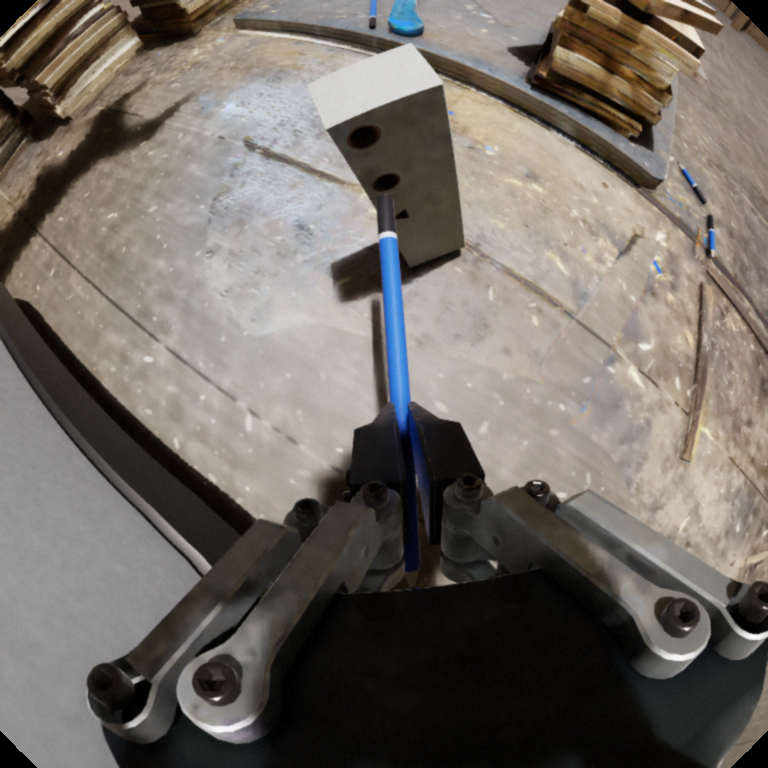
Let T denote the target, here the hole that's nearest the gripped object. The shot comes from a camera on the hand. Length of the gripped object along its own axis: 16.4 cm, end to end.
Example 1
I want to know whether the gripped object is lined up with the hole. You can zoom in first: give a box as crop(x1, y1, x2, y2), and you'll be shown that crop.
crop(340, 150, 440, 250)
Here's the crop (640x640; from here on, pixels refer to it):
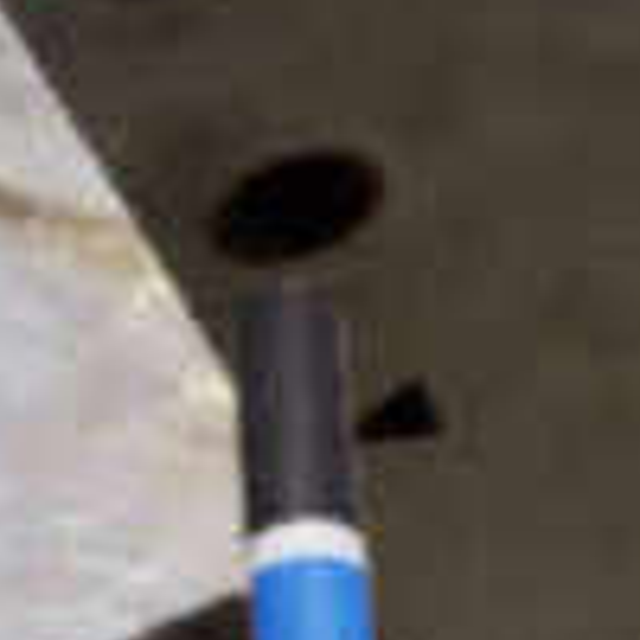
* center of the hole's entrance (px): (297, 208)
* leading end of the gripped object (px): (283, 299)
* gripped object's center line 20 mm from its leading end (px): (305, 549)
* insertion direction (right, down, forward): [-0.32, -0.94, 0.09]
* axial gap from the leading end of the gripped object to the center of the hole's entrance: 6 mm
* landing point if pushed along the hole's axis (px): (257, 239)
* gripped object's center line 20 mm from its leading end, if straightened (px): (383, 535)
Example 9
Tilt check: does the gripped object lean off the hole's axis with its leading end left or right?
right
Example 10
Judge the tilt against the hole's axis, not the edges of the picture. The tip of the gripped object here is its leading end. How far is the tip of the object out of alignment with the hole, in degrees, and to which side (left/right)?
14.3 degrees, right
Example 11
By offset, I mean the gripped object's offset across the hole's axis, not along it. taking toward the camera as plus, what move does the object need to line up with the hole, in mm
+2 mm
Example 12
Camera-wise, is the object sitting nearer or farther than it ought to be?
farther
